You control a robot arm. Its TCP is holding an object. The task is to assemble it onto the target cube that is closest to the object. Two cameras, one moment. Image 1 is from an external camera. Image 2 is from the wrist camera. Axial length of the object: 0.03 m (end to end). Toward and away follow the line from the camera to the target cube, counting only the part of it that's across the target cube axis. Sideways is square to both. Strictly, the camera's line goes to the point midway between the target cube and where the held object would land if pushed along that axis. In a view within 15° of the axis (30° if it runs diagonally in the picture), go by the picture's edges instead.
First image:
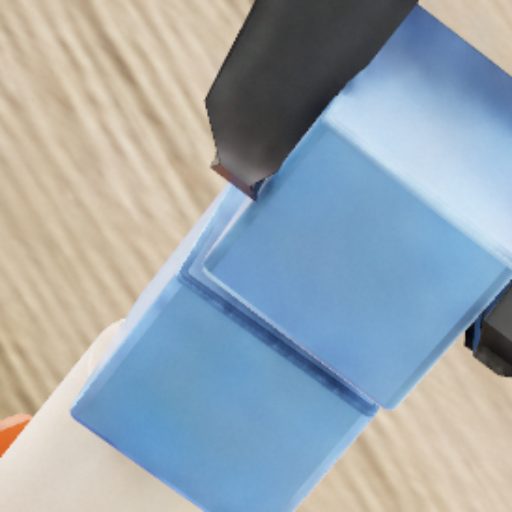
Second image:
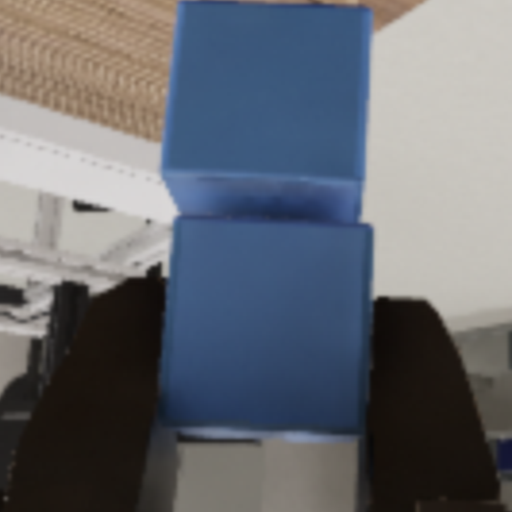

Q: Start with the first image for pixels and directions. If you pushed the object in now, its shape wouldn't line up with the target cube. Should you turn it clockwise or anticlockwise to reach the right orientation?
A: Turn it anticlockwise.

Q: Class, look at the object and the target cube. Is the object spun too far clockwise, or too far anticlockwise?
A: clockwise

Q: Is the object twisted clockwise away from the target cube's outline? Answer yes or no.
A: Yes

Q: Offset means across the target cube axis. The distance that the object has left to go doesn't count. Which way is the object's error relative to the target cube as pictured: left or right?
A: Right

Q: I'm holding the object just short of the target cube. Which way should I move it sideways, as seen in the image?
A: Left.

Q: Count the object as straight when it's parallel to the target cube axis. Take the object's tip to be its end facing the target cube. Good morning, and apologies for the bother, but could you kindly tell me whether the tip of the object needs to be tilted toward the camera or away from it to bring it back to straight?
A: Toward

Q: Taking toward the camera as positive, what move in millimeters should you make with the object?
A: -2 mm
